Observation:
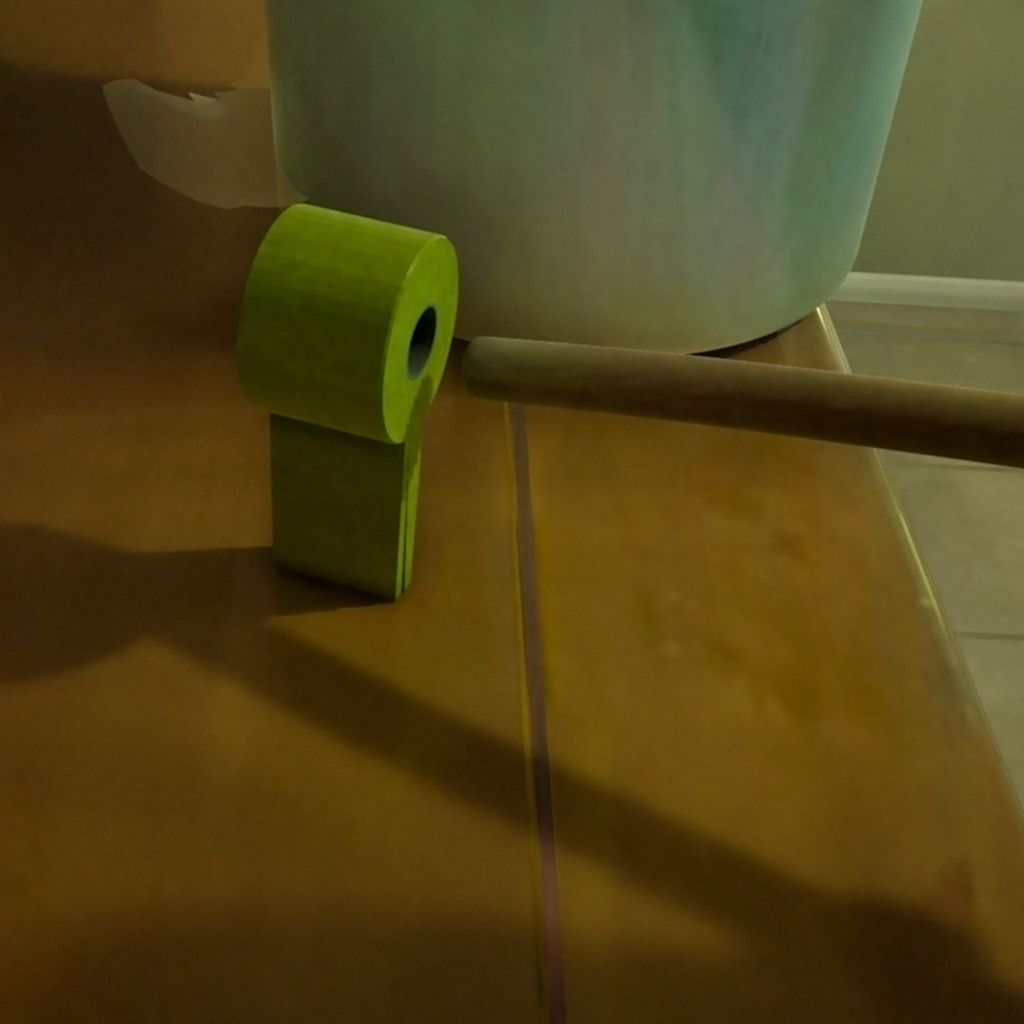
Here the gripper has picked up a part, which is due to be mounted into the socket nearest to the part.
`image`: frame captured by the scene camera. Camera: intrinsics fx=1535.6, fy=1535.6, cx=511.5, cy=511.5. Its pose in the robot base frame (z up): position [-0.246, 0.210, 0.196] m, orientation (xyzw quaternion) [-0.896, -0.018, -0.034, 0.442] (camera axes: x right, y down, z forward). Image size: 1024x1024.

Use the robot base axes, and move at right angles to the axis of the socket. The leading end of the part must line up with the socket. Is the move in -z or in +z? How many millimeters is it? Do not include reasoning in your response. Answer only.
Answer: +z, 7.0 mm
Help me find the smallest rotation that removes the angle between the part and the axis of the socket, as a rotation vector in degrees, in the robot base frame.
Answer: [4, 11, 3]
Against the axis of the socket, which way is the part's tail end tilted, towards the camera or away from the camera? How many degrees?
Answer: Towards, 9 deg
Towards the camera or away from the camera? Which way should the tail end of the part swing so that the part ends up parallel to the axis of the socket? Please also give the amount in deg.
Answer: Away, 9 deg
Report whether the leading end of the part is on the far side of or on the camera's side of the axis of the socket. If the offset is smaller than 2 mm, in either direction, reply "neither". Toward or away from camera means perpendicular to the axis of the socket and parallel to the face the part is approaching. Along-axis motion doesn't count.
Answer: Far side
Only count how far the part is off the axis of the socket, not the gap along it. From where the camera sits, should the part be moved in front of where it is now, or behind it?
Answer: in front
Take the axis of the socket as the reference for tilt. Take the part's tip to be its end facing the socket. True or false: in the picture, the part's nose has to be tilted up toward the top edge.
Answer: True
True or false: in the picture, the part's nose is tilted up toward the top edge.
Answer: False
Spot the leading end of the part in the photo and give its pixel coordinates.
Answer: [468, 366]
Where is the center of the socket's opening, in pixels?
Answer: [422, 341]
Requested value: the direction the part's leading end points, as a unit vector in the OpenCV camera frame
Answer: [-0.92, -0.12, 0.36]
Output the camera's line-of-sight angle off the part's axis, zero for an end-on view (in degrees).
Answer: 67 deg
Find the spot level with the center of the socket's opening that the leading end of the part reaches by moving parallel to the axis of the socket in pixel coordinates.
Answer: [433, 358]
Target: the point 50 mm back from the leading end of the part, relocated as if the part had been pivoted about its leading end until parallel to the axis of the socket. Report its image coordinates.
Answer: [739, 433]
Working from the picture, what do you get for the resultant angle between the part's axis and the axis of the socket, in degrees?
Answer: 12 deg
